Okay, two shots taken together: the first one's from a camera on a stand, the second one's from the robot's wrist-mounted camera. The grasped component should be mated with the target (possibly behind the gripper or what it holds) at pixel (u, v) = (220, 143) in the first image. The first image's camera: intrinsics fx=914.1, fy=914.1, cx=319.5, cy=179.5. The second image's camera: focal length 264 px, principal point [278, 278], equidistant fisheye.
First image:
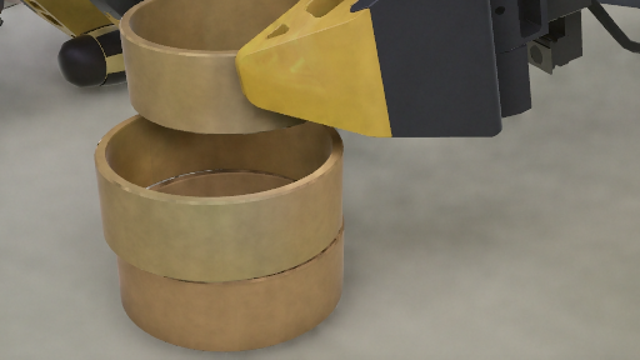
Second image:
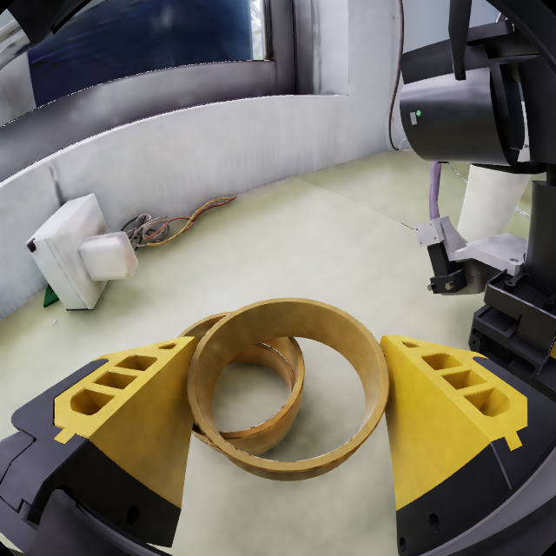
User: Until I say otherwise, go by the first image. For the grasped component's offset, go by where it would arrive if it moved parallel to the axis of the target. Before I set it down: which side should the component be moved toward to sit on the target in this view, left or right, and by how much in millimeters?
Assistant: Left, 7 millimeters
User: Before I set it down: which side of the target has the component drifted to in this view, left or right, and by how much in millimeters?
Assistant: Right, 7 millimeters
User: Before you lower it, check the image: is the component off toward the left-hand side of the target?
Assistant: No
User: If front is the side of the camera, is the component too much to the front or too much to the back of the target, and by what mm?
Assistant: Too much to the back, 31 mm.
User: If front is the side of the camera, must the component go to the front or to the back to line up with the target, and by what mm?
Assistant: To the front, 31 mm.
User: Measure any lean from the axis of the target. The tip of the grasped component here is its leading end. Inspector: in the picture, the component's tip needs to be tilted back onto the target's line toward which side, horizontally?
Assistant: Left
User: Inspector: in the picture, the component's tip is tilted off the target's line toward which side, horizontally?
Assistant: Right
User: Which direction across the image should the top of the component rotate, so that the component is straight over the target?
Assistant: Right
